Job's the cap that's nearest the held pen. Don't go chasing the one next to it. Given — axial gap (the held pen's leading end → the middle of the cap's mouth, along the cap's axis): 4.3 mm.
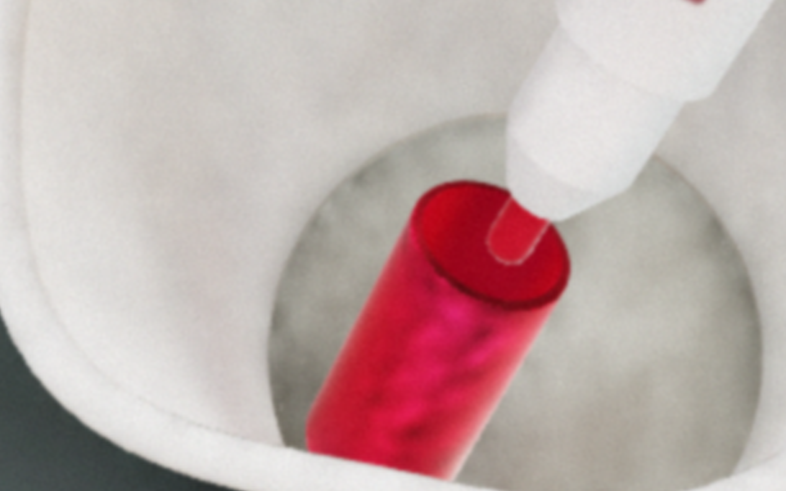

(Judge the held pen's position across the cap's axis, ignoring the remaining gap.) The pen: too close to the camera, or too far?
Too close
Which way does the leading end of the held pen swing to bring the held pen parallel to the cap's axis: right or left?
right
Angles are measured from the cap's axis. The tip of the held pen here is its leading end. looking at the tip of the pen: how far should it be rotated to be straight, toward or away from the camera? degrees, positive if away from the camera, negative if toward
+7°
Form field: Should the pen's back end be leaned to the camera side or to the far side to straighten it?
The back end should be leaned 7° to the camera side.
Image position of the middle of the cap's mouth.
(492, 241)
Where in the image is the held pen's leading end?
(501, 254)
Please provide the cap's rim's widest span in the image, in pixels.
150 px
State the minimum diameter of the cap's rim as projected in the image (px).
99 px
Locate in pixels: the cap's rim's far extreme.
(516, 200)
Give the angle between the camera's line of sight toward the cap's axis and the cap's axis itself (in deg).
49°
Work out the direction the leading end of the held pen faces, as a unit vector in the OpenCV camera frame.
[-0.45, 0.78, 0.44]
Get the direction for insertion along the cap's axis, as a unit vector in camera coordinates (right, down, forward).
[-0.38, 0.76, 0.54]
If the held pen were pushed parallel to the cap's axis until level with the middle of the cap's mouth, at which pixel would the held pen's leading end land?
(483, 287)
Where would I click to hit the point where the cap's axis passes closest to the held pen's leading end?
(510, 209)
